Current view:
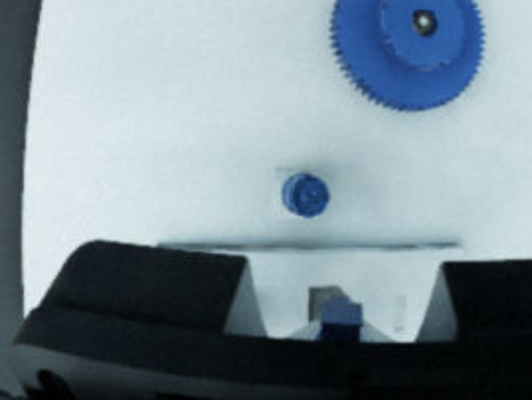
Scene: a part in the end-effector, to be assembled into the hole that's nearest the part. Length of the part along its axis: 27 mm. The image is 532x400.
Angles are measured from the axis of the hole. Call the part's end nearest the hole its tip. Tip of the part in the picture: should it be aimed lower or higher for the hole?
lower

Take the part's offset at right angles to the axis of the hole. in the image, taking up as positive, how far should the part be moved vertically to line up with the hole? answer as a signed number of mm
-3.5 mm

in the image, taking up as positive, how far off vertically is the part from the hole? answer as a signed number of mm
+3.5 mm

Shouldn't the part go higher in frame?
No

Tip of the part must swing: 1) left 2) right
1

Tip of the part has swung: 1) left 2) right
2
